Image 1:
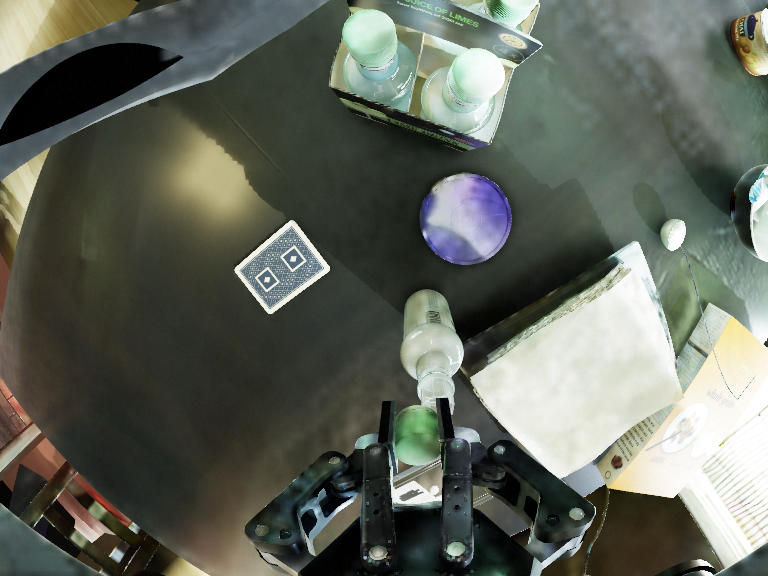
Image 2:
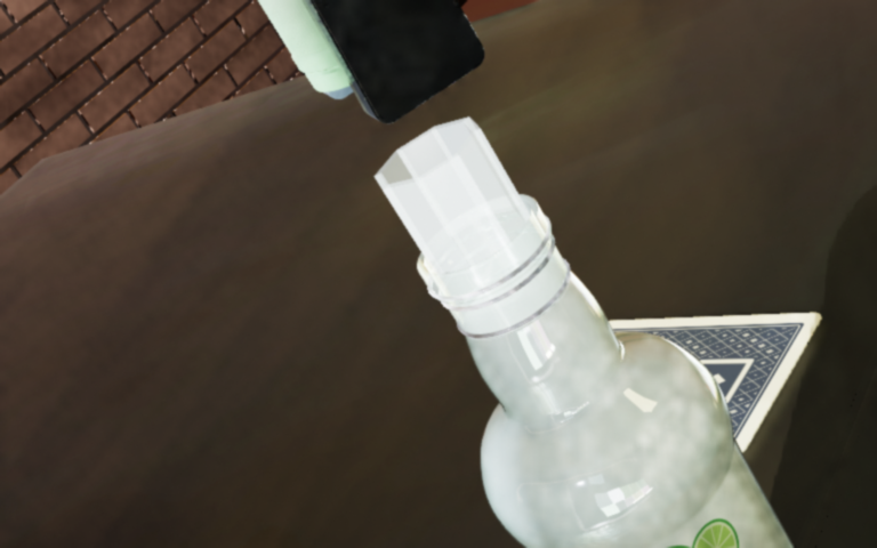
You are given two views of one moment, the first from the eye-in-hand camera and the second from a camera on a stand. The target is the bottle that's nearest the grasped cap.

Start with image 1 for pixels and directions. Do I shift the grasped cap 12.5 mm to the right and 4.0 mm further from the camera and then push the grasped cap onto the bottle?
Yes. It's already straight, so go ahead.
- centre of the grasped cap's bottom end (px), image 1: [417, 422]
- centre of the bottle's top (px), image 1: [437, 408]
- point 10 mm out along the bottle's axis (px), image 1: [438, 419]
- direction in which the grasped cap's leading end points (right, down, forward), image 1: [0.06, -0.33, 0.94]
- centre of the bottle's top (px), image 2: [426, 152]
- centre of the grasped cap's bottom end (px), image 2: [376, 51]
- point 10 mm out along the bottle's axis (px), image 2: [396, 103]
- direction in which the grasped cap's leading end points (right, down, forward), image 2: [0.49, 0.77, 0.41]
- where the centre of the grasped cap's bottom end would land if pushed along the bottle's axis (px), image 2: [421, 127]
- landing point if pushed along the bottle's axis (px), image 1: [416, 405]
